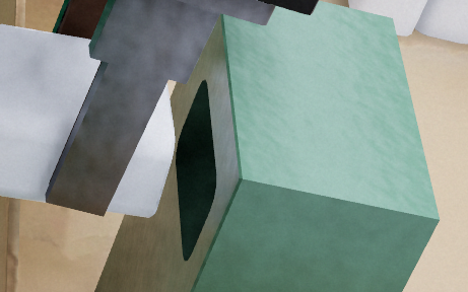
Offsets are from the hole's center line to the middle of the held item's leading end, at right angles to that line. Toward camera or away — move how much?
15.5 mm toward the camera.
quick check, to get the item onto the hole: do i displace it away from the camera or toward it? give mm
toward the camera, 15.5 mm
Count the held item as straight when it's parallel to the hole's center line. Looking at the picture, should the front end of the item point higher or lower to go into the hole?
lower
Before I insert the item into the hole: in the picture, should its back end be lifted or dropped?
Lifted
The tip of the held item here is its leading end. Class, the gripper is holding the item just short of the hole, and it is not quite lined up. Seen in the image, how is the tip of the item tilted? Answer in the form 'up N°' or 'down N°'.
up 3°
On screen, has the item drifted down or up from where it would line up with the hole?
Up
